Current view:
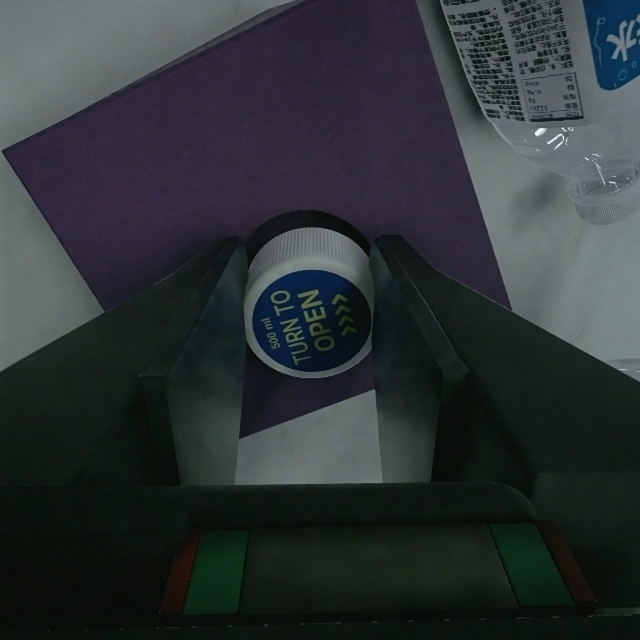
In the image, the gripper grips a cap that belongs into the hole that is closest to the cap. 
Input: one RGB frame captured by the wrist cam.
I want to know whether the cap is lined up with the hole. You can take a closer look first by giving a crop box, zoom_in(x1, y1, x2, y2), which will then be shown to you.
zoom_in(160, 140, 450, 430)
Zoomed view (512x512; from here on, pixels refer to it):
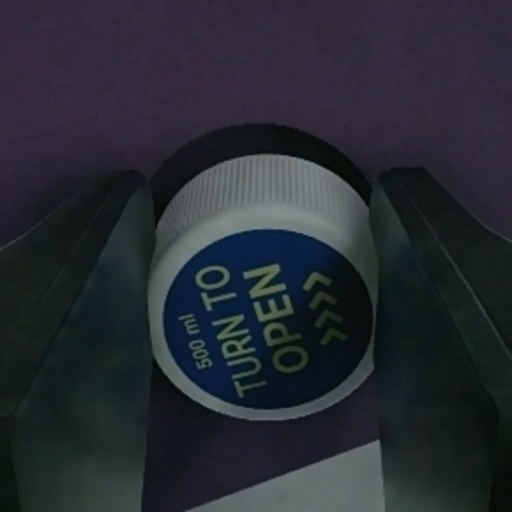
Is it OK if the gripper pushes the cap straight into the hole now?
Not yet. Swing the cap's back end 6° toward the camera, pivoting on its leading end. Then guide it straight in.
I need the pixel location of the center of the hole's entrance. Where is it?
(258, 249)
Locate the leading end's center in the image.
(267, 261)
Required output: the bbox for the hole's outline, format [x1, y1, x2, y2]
[131, 124, 385, 362]
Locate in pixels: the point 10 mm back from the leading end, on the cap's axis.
(267, 299)
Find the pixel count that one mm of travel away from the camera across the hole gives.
6.9
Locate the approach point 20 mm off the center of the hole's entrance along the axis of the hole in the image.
(257, 309)
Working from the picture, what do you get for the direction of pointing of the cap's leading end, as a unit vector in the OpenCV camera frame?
[-0.02, -0.51, 0.86]
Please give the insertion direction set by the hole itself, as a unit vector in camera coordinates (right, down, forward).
[-0.01, -0.41, 0.91]
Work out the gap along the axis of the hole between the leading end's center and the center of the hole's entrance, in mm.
4.1 mm
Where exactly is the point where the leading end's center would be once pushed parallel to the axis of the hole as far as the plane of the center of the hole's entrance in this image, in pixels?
(267, 251)
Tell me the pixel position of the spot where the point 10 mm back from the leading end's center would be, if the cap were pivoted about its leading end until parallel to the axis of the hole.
(267, 291)
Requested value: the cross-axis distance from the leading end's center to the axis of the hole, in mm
1.2 mm
